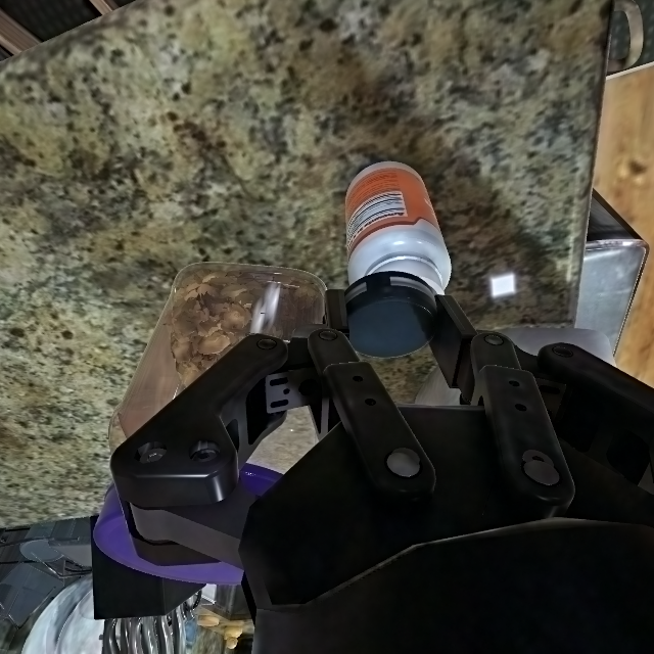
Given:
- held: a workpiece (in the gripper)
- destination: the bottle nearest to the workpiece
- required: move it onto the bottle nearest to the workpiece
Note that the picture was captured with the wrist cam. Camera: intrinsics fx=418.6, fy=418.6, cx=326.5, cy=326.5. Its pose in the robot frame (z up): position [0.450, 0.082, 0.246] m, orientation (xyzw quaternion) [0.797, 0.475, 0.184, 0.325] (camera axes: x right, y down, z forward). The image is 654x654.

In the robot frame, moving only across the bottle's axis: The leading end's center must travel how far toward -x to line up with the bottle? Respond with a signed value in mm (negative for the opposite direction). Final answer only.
-15
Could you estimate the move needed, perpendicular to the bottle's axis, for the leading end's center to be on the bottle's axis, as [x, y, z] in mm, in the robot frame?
[15.3, 3.7, 0.0]
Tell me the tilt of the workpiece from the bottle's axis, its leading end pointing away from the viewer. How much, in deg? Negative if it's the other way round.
-7
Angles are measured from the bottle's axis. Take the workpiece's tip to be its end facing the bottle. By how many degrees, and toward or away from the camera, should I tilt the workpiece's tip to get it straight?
7 degrees, away from the camera.
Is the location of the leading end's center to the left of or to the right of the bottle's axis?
Left
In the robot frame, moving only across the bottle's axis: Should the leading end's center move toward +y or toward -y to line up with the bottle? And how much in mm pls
4 mm +y
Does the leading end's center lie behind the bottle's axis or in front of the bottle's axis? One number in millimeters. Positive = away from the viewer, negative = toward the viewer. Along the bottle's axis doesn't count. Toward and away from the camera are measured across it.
-14
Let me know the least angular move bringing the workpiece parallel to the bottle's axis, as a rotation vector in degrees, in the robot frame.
[-3, -6, 0]
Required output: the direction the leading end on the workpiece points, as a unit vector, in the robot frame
[-0.11, 0.04, -0.99]
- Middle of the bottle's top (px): [404, 307]
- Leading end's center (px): [386, 304]
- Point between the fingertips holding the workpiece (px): [385, 312]
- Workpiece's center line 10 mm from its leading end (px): [388, 323]
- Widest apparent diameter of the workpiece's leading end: 95 px
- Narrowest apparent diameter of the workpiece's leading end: 63 px
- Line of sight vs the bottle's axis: 42 degrees
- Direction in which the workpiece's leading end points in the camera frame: [0.00, -0.77, 0.64]
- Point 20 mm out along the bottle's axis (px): [410, 339]
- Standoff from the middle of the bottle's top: 12 mm
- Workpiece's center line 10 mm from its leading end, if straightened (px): [388, 321]
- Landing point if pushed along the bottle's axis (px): [383, 286]
